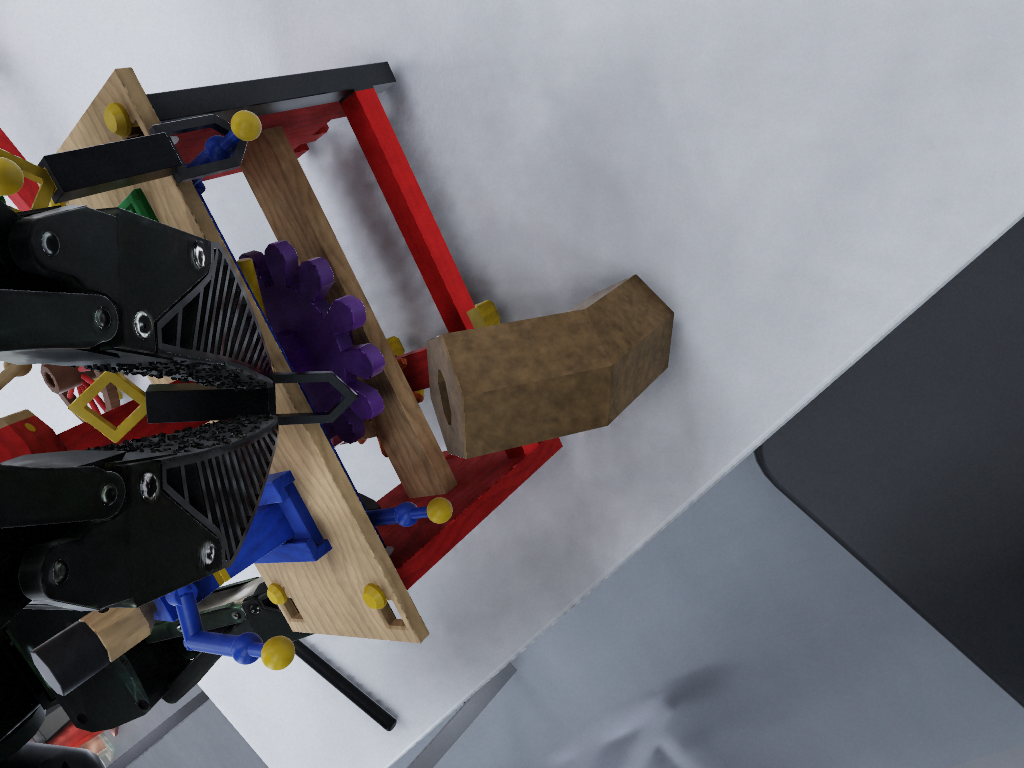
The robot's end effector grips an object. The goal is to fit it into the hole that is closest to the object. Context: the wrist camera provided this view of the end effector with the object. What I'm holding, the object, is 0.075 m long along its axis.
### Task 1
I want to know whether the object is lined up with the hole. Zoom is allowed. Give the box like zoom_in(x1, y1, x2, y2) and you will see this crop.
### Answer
zoom_in(160, 200, 600, 640)
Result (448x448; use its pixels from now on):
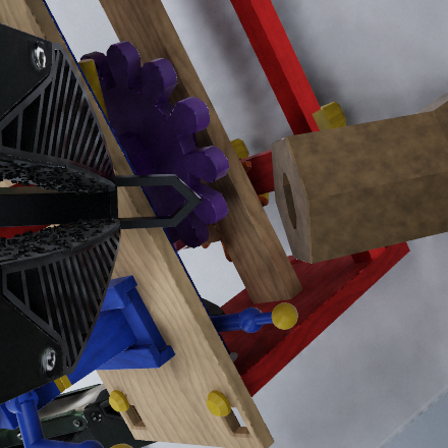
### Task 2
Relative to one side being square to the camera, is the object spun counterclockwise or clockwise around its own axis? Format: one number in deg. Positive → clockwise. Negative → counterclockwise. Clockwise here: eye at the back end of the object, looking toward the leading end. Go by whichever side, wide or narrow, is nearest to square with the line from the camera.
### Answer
+16
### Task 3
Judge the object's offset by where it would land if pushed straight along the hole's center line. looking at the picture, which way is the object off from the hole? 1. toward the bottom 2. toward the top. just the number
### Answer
2
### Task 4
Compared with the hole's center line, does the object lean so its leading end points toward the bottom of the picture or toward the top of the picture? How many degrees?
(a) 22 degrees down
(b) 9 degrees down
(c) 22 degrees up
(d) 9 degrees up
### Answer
b
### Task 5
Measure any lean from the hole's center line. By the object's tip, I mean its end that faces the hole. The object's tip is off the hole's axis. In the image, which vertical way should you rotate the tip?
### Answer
Up
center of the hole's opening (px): (289, 201)
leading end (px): (201, 199)
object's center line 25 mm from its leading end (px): (111, 202)
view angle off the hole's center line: 77 degrees
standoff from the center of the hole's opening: 26.4 mm
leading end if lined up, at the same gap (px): (204, 218)
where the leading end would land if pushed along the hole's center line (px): (287, 182)
